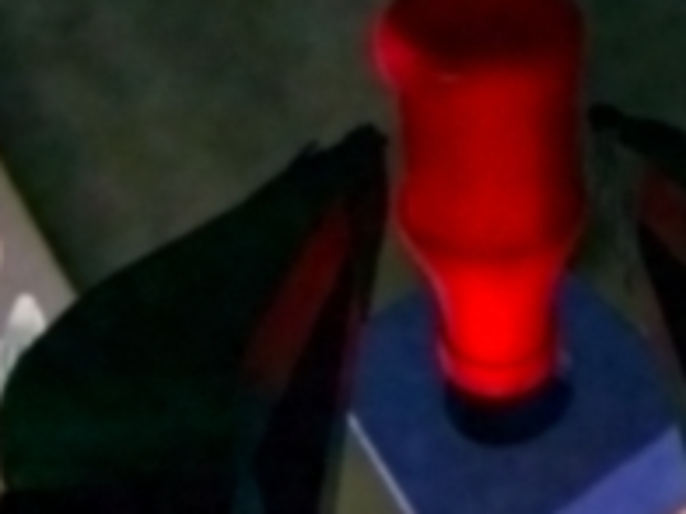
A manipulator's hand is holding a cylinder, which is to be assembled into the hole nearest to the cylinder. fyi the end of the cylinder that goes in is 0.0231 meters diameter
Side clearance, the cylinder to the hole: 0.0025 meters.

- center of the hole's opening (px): (508, 386)
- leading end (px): (499, 352)
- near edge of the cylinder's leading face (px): (516, 397)
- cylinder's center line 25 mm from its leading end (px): (494, 259)
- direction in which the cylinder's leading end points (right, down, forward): [0.06, 0.80, 0.60]
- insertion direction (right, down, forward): [0.26, 0.77, 0.58]
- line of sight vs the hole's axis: 40°
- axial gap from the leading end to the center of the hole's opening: 12.7 mm
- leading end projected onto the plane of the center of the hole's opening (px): (514, 391)
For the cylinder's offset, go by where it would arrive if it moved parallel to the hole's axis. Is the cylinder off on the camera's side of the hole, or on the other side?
the camera's side
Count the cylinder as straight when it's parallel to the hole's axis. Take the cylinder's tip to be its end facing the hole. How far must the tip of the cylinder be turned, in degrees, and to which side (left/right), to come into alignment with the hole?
11 degrees, right
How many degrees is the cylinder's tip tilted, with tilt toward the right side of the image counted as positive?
-11°
